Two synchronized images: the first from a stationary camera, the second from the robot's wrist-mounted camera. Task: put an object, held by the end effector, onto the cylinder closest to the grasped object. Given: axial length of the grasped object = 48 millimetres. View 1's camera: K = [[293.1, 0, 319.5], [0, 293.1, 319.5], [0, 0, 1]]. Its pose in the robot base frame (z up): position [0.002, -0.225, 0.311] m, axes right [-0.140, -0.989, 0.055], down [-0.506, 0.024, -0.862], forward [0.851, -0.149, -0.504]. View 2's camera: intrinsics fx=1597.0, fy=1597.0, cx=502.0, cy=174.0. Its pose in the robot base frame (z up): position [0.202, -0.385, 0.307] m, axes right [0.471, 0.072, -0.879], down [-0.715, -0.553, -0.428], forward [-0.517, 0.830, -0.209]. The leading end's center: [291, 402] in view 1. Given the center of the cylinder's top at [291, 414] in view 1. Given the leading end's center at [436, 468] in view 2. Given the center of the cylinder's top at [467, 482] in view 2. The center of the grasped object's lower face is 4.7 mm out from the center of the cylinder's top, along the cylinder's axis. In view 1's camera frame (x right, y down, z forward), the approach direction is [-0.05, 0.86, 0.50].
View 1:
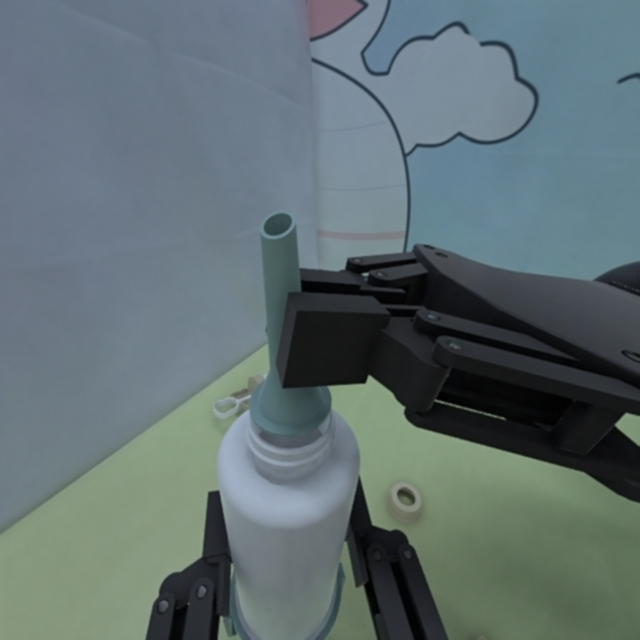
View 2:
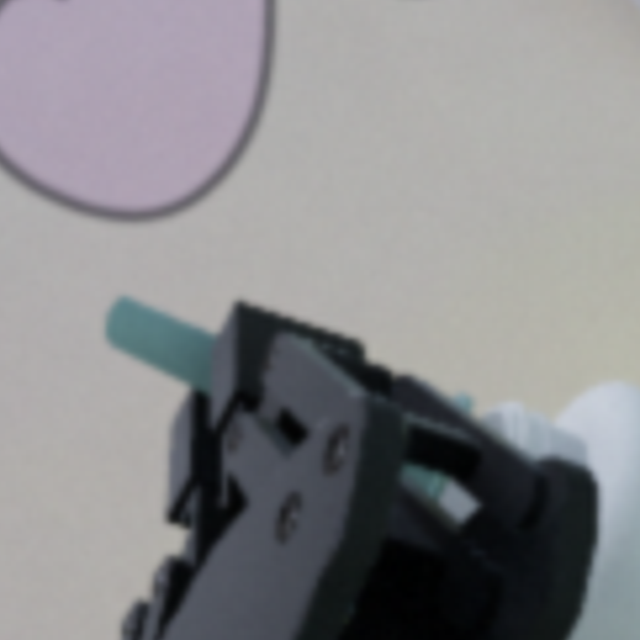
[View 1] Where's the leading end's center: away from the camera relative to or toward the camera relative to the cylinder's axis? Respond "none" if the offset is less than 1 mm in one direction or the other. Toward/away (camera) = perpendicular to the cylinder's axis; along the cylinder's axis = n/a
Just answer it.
none
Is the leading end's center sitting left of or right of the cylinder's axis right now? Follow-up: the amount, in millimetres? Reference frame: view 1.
left, 0.1 mm
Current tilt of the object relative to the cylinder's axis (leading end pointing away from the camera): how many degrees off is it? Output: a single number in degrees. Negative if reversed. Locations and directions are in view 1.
2
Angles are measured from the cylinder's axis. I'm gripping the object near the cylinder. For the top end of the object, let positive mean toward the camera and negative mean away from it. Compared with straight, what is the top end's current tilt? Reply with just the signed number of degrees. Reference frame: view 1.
2
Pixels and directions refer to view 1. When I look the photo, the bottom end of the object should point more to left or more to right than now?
left
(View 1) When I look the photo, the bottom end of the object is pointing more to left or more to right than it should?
right
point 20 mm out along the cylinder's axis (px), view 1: [291, 355]
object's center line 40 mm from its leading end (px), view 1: [280, 258]
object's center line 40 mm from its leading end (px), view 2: [164, 342]
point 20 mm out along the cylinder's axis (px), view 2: [334, 424]
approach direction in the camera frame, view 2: [0.88, 0.43, 0.21]
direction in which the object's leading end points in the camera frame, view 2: [0.89, 0.44, 0.15]
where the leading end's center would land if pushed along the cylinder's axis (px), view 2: [467, 482]
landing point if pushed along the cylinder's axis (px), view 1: [290, 414]
